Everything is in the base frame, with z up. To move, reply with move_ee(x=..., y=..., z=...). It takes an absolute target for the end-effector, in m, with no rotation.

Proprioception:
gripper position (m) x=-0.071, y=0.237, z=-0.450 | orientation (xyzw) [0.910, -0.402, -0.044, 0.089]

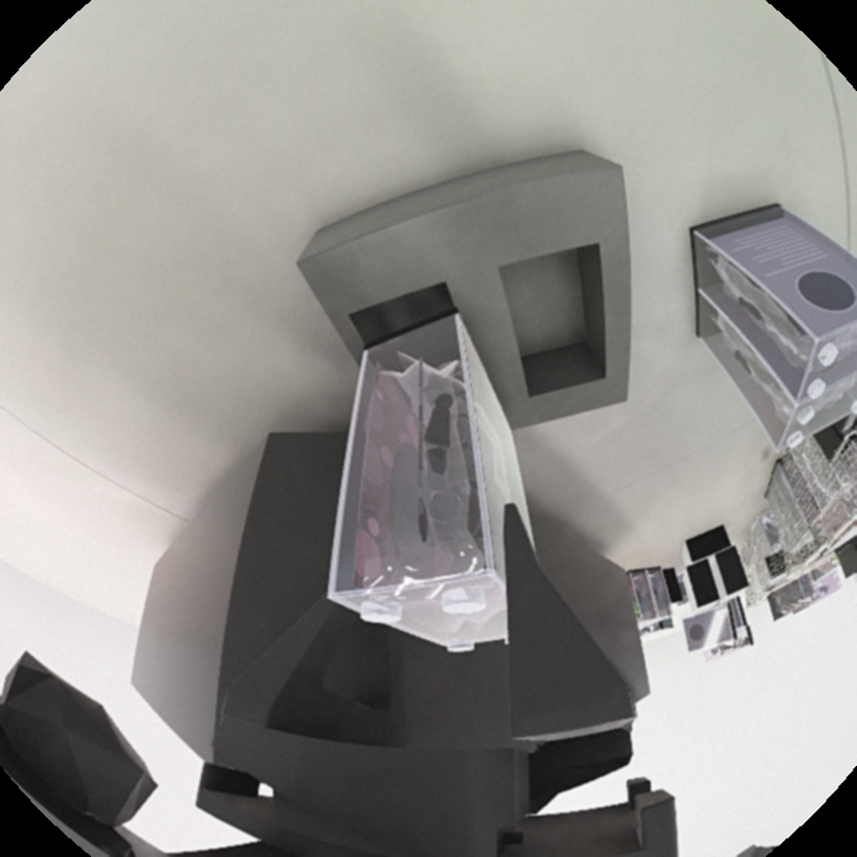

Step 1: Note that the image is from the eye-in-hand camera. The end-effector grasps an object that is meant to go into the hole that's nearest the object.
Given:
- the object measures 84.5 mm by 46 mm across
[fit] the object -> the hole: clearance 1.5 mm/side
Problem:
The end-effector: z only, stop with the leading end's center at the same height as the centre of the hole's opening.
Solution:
move_ee(x=-0.071, y=0.237, z=-0.464)
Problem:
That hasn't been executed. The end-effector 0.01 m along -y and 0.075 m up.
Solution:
move_ee(x=-0.071, y=0.227, z=-0.375)
